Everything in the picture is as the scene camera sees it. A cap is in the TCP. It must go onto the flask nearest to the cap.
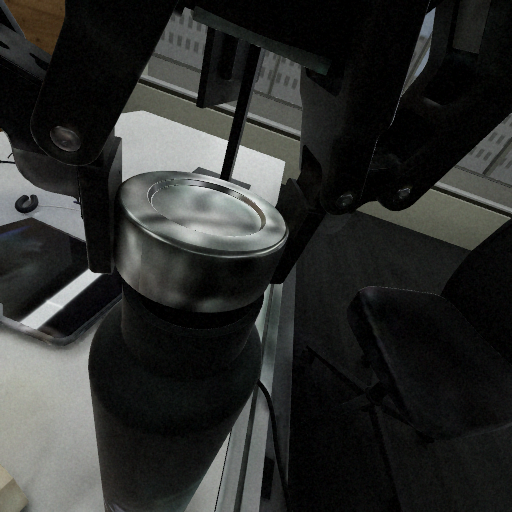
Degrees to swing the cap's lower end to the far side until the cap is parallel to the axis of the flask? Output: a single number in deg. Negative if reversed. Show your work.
If it were straight, the cap would be seen about 53° from end-on
It's seen about 54° from end-on
Its back end leans 54 - 53 = 1° to the far side, so its lower end points to the near side
Answer: 1
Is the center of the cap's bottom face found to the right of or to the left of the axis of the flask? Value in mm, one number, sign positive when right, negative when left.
-1.9
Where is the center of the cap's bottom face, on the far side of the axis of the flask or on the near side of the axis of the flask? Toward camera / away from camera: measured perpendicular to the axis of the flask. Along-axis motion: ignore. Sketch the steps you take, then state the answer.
Lower end at (198, 256), flask at (199, 278)
Gap along the axis ≈ 2.6 mm
Pushed straight on, it lands at (197, 261)
Its miss has a component of 16.4 px to the far side
Scale that way ≈ 1.76 px/mm
Offset = 16.4 / 1.76 = 9.3 mm
Answer: Far side
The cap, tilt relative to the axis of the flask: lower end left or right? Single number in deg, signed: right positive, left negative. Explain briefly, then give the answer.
Lower end at (198, 256)
20 mm back along its center line: (209, 209)
If it were straight, that would be at (209, 209)
The difference has a component of 0.3 px right
At about 3.05 px/mm, that's 0.3 / 3.05 = 0.1 mm
Its back end leans asin(0.1 / 20) = 0° that way
Answer: 0
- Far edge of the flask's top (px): (207, 241)
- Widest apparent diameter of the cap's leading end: 159 px
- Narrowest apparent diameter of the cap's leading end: 93 px
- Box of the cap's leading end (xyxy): [113, 217, 269, 314]
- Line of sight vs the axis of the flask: 48°
